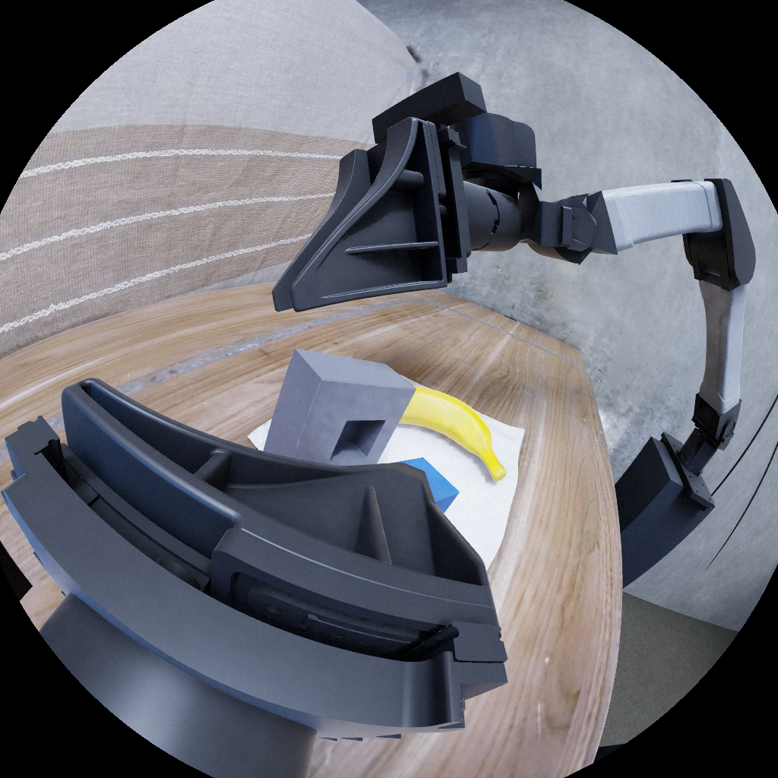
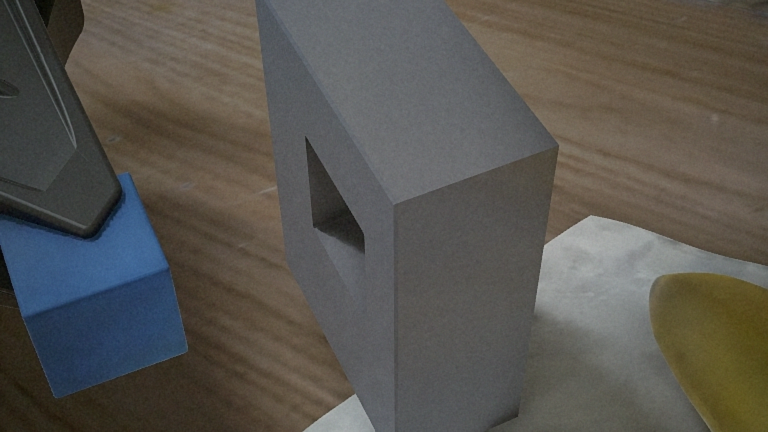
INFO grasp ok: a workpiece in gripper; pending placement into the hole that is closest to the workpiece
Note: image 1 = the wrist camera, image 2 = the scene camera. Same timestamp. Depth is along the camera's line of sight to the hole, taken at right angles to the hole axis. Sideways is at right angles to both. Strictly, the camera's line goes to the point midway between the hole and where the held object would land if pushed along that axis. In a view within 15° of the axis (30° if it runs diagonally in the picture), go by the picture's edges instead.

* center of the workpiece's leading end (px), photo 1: (394, 480)
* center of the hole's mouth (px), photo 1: (357, 441)
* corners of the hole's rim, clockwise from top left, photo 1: (346, 420), (385, 420), (366, 457), (328, 462)
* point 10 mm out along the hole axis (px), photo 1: (367, 452)
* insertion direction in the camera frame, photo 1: [-0.60, -0.52, 0.61]
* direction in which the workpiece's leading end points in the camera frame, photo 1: [-0.60, -0.51, 0.62]
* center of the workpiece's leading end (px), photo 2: (159, 262)
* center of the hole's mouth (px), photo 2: (336, 230)
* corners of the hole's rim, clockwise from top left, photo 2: (304, 134), (364, 234), (367, 324), (313, 227)
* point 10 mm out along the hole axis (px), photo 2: (289, 247)
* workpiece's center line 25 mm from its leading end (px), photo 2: (26, 306)
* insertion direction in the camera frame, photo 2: [0.91, -0.33, 0.27]
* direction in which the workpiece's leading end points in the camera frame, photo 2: [0.91, -0.31, 0.27]
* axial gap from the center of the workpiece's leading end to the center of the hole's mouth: 34.2 mm
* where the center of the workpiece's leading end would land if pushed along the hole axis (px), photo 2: (327, 202)
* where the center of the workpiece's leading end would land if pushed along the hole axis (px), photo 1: (354, 435)

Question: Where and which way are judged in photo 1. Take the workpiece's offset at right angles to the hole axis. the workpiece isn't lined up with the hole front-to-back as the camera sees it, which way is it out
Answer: forward, toward the camera

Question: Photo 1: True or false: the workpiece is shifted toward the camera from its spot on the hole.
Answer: True
